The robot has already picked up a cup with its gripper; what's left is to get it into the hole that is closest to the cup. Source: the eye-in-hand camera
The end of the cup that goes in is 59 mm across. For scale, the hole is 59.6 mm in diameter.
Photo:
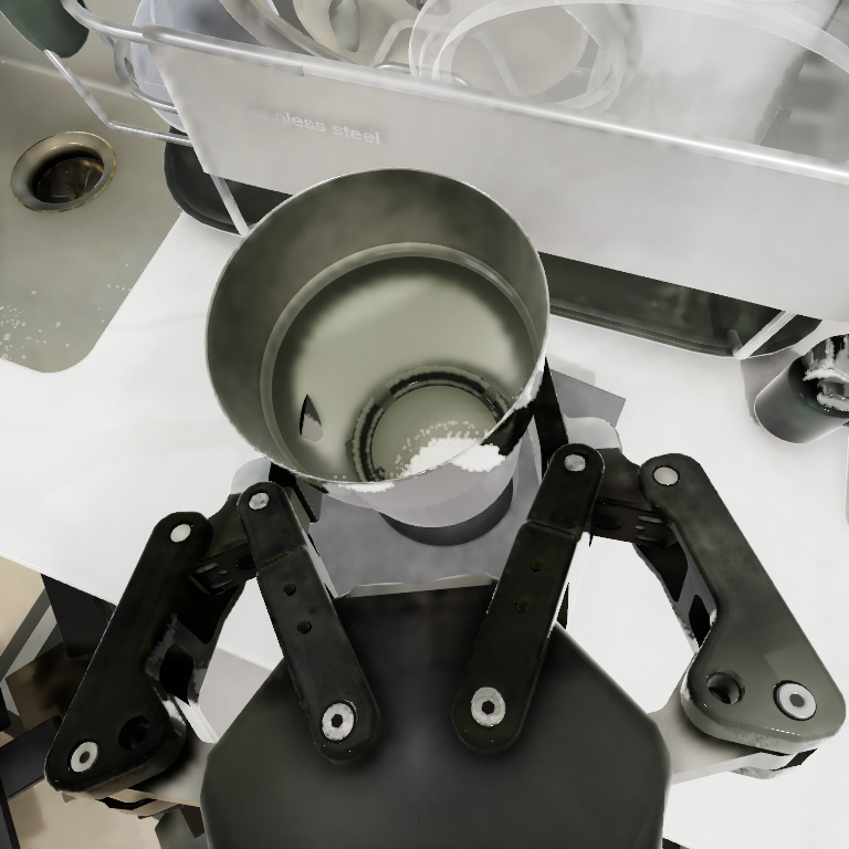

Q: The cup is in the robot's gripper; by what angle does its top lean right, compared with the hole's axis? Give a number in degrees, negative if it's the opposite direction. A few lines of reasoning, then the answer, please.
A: Bottom at (435, 446)
50 mm back along its center line: (411, 396)
If it were straight, that would be at (434, 383)
The difference has a component of 23.6 px left
At about 3.7 px/mm, that's 23.6 / 3.7 = 6.4 mm
Its top leans asin(6.4 / 50) = 7° that way, so its bottom points right
Answer: -7

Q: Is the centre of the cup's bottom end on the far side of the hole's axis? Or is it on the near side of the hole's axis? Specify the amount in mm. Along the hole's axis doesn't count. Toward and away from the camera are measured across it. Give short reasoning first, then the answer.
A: Bottom at (435, 446), hole at (442, 470)
Gap along the axis ≈ 29.8 mm
Pushed straight in, it lands at (436, 472)
Its miss has a component of 1.9 px to the near side
Scale that way ≈ 2.42 px/mm
Offset = 1.9 / 2.42 = 0.8 mm
Answer: 0.8 mm to the near side

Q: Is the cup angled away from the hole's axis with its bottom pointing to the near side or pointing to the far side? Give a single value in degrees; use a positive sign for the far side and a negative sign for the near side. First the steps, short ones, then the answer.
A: If it were straight, the cup would be seen about 20° from end-on
It's seen about 17° from end-on
Its top leans 20 - 17 = 3° to the near side, so its bottom points to the far side
Answer: +3

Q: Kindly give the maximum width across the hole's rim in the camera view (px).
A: 151

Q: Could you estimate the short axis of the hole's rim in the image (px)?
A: 144

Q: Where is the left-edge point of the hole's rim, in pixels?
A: (367, 470)

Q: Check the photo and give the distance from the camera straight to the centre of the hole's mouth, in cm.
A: 23.6 cm

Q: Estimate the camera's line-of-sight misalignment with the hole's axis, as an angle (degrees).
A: 18

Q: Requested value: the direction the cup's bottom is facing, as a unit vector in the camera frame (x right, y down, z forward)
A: [0.15, 0.30, 0.94]
